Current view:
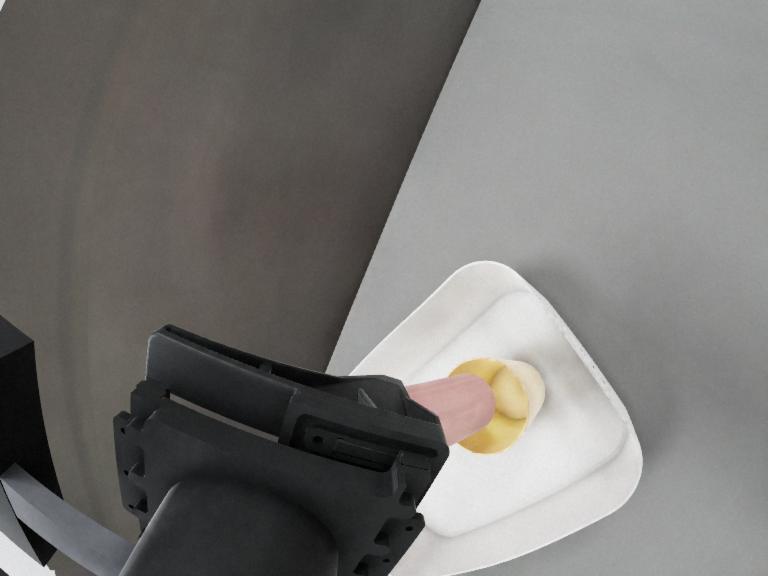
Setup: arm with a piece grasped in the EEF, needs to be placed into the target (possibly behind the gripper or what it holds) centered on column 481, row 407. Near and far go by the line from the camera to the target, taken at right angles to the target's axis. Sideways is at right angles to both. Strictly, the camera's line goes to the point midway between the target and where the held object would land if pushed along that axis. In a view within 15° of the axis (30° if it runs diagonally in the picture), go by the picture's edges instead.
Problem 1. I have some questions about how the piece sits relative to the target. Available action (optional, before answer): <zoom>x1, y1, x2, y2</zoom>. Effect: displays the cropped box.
<zoom>370, 300, 590, 520</zoom>
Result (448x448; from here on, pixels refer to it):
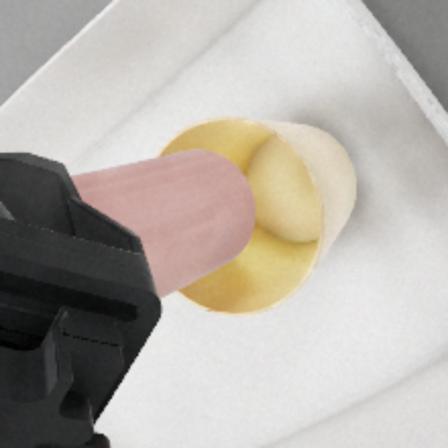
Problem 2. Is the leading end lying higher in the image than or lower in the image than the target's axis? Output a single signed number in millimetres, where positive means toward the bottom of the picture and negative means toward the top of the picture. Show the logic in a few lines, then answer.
Leading end at (200, 209), target at (226, 219)
Gap along the axis ≈ 10.6 mm
Pushed straight in, it lands at (213, 204)
Its miss has a component of 18.4 px toward the top of the picture
Scale that way ≈ 2.65 px/mm
Offset = 18.4 / 2.65 = 6.9 mm
So: -6.9
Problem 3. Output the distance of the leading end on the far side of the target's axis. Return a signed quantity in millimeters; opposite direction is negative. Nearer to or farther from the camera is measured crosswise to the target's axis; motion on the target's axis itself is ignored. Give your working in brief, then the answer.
Leading end at (200, 209), target at (226, 219)
Gap along the axis ≈ 10.6 mm
Pushed straight in, it lands at (213, 204)
Its miss has a component of 6.2 px to the far side
Scale that way ≈ 2.39 px/mm
Offset = 6.2 / 2.39 = 2.6 mm
So: 2.6
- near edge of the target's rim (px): (312, 182)
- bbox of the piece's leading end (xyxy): [148, 149, 256, 267]
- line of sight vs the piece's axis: 30 degrees
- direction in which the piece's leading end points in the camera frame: [0.66, 0.09, 0.75]
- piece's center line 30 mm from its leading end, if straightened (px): (156, 225)
